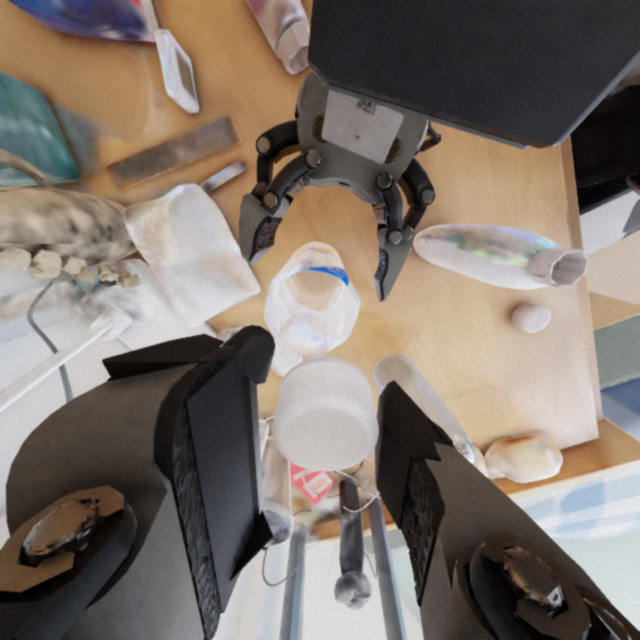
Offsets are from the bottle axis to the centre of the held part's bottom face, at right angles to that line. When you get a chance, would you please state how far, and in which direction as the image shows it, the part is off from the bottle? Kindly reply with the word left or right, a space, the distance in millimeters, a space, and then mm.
right 10 mm
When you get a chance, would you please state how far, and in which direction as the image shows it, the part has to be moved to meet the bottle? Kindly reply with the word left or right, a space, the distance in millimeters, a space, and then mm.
left 10 mm
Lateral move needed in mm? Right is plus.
-10 mm
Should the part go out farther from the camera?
Yes
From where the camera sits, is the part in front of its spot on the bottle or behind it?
in front
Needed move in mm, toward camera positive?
-1 mm
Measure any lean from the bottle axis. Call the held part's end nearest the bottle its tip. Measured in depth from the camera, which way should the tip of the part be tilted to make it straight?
Away from the camera
